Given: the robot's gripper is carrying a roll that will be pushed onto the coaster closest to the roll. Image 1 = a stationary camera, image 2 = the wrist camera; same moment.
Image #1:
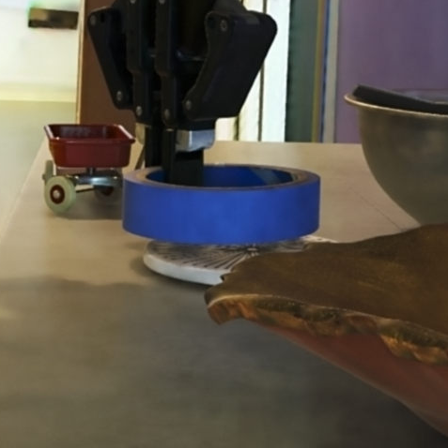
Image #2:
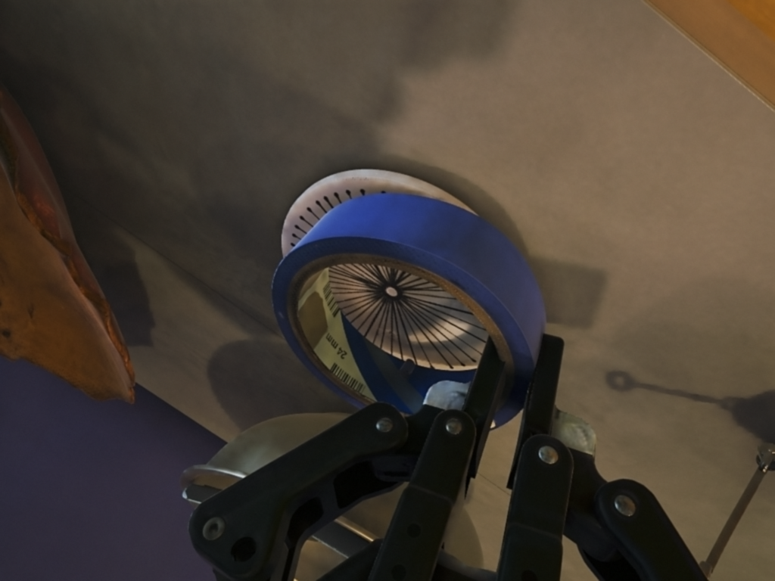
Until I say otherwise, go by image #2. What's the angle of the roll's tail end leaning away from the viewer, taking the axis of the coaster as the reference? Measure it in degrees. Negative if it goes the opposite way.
-1.7

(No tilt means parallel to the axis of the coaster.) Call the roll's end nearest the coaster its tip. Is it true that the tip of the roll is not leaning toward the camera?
Yes

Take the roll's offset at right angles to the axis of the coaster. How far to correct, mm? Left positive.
11.4 mm

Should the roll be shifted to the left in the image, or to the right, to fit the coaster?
It should be shifted to the left.

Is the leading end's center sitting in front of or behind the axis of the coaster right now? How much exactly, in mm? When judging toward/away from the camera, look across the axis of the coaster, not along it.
13.0 mm in front

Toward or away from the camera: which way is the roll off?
Toward the camera
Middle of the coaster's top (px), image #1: (253, 249)
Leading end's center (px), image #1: (221, 225)
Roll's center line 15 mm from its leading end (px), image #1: (221, 194)
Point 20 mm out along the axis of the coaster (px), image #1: (254, 208)
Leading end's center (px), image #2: (416, 303)
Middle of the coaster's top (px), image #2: (390, 291)
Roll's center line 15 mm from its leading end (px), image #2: (402, 331)
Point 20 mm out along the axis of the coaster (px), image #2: (369, 325)
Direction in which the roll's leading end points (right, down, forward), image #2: [0.38, -0.63, 0.67]
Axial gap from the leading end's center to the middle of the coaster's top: 9.8 mm
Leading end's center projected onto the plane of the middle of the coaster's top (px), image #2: (425, 286)
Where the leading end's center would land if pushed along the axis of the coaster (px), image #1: (220, 245)
